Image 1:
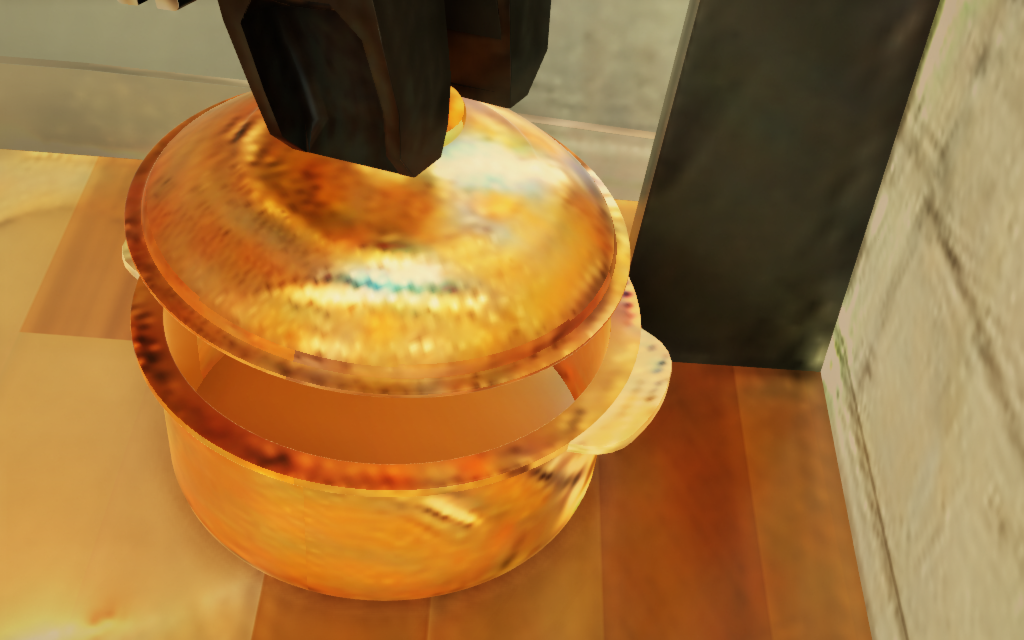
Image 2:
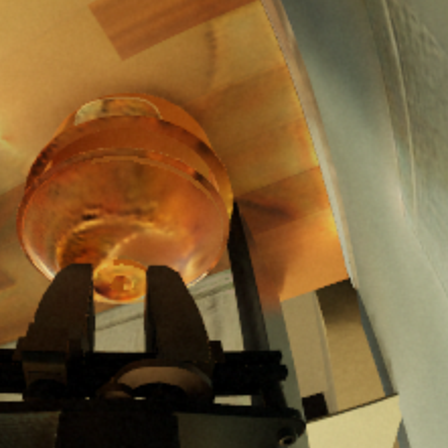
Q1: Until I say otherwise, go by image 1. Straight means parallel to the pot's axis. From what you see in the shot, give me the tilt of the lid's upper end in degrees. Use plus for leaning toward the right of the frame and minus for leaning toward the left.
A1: 4.0°
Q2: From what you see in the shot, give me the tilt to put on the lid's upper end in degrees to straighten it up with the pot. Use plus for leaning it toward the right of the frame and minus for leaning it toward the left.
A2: -4.0°
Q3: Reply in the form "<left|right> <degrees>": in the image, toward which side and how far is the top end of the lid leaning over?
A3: right 4.0
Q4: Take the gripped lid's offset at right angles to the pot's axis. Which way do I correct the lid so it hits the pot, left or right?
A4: right
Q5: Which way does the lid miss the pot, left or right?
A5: left
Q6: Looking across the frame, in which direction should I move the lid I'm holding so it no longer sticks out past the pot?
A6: To the right.
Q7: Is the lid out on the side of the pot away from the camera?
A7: No
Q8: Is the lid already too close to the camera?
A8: Yes
